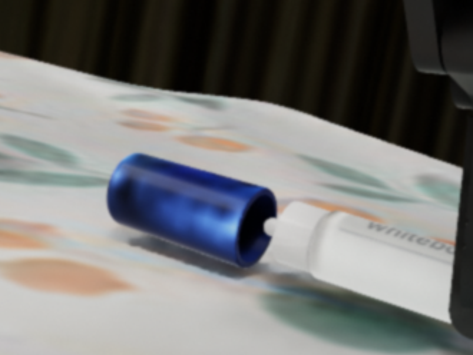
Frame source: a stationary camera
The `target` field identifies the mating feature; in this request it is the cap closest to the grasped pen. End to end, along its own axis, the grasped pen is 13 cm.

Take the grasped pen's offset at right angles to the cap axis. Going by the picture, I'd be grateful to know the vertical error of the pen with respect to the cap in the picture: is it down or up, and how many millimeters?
Up, 1 mm
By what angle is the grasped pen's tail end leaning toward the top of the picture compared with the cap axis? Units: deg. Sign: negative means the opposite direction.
0
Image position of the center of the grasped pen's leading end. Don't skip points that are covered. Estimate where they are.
(265, 224)
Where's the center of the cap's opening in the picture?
(256, 228)
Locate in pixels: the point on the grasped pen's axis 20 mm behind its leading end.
(356, 253)
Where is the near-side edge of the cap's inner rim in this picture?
(241, 224)
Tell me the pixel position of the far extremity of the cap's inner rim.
(271, 233)
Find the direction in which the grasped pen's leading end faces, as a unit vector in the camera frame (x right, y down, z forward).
[-0.84, -0.30, 0.45]
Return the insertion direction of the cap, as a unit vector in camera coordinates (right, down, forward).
[-0.84, -0.30, 0.45]
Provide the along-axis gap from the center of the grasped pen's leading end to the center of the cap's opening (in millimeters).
1
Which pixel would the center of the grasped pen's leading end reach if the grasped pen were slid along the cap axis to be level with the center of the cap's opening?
(261, 223)
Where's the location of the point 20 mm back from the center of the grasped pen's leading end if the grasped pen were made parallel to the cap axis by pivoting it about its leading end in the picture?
(356, 253)
